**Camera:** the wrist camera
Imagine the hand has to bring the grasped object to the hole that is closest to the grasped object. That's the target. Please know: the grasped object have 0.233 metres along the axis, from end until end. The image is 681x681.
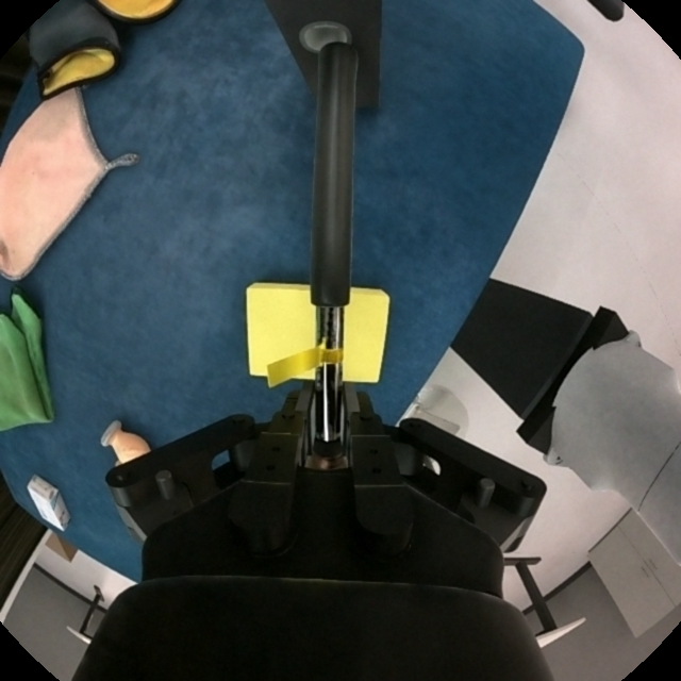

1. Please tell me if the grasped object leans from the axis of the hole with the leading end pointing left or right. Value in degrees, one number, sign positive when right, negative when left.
1
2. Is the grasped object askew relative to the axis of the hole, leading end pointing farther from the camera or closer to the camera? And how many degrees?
farther, 6°
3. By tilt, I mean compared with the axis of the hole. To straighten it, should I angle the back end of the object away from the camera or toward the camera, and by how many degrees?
Away from the camera, 6 degrees
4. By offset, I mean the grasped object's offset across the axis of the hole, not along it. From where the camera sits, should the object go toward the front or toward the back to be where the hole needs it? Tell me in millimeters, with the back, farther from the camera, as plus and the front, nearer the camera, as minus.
-7 mm
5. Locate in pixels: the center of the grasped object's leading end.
[338, 53]
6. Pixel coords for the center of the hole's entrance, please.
[325, 38]
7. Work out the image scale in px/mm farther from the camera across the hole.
1.1
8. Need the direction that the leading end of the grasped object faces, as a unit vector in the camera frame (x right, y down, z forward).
[0.03, -0.97, -0.23]
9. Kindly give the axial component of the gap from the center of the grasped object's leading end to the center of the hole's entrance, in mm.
5 mm
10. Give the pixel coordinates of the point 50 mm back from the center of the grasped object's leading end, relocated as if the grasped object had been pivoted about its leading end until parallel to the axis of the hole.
[337, 136]
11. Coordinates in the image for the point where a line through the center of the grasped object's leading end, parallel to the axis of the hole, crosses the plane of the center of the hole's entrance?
[338, 46]
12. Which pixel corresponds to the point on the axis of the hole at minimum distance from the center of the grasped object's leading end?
[325, 46]
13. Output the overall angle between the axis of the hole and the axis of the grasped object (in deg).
6°
